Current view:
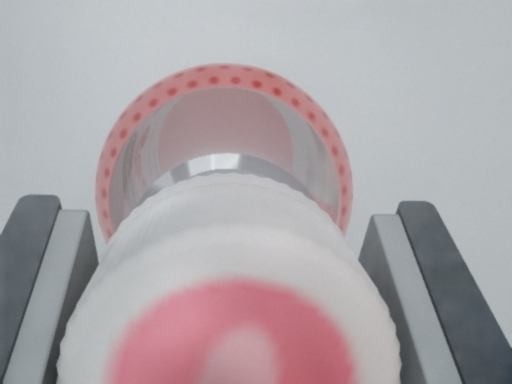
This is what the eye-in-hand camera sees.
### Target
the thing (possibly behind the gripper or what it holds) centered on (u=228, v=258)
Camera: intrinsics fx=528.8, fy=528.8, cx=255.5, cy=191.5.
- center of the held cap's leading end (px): [228, 298]
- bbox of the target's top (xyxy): [122, 153, 332, 356]
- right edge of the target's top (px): [332, 252]
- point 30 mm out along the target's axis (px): [233, 355]
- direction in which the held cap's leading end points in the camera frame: [-0.08, -0.26, 0.96]
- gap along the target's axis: 15.5 mm
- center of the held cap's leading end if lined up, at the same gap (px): [230, 296]
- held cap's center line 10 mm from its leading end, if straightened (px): [230, 335]
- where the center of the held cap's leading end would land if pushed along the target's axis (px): [227, 259]

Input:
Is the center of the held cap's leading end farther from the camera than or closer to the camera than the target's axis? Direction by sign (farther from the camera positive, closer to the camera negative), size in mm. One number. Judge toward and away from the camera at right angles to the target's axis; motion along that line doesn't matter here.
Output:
+0.2

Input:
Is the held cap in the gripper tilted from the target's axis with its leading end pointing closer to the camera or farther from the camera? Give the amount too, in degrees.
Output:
5° closer
